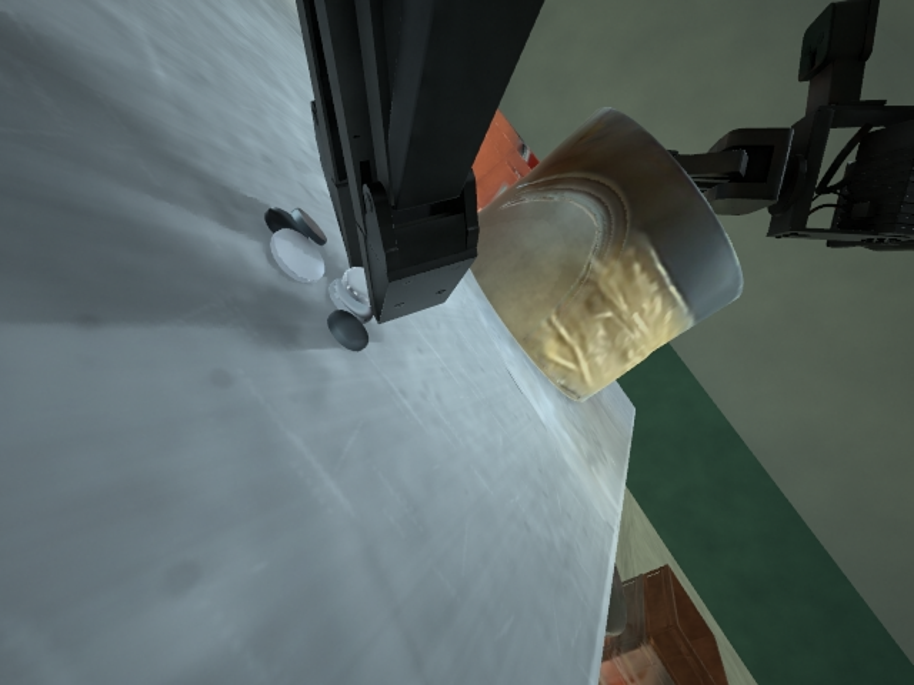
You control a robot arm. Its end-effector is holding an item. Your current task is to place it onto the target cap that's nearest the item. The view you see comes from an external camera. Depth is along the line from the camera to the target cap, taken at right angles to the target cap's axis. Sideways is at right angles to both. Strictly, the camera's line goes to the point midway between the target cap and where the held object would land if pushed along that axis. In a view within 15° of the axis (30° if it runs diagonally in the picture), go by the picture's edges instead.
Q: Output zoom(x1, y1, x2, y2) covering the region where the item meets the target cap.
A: zoom(310, 230, 460, 380)
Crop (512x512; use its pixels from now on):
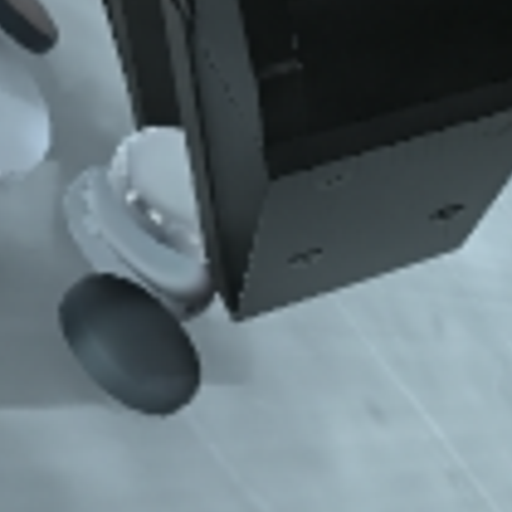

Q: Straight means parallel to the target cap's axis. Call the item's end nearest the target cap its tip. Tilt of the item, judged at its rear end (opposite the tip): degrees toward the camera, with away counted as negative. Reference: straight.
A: 9.9°

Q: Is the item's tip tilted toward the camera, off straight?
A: No.

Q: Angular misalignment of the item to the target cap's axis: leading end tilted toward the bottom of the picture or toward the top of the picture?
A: down

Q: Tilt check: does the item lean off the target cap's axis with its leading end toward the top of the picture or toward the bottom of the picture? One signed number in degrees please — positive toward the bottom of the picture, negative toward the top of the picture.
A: 15.3
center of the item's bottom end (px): (196, 203)
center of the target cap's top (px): (154, 233)
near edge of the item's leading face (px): (159, 243)
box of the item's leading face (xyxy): [108, 141, 278, 268]
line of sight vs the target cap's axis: 62.8°
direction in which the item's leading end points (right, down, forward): [-0.54, 0.65, 0.54]
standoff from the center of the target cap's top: 6 mm
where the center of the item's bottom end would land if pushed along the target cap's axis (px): (160, 235)
